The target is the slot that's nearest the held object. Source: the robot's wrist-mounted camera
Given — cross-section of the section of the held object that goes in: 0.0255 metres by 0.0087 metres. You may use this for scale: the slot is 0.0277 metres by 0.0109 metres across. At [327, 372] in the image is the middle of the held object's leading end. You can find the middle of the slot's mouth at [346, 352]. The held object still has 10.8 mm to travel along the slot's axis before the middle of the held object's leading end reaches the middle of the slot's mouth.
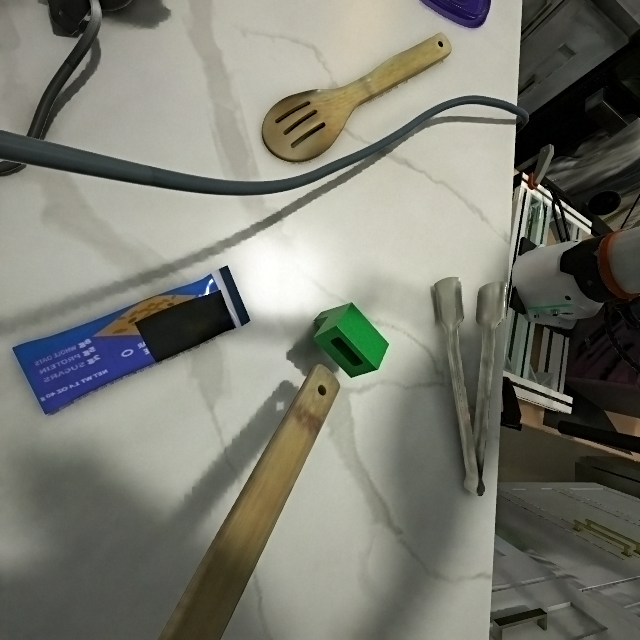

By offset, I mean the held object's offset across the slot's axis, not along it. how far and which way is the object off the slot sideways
4.3 mm left
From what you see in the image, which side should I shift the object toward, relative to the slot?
The right
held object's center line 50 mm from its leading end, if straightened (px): [293, 430]
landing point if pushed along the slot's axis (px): [333, 362]
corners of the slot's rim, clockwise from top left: [329, 341], [338, 336], [364, 363], [353, 366]
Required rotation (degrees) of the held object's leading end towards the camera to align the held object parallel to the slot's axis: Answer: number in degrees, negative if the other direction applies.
6
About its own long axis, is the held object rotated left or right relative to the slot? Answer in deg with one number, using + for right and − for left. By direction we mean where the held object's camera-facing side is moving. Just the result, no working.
-2
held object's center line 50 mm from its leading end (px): [298, 428]
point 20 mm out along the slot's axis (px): [335, 372]
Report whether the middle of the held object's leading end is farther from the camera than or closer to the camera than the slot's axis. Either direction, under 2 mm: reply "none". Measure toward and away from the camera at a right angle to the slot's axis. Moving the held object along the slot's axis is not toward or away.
farther
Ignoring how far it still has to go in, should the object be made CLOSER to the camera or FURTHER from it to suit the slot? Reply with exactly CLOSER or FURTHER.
CLOSER
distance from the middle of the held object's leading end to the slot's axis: 19.5 mm
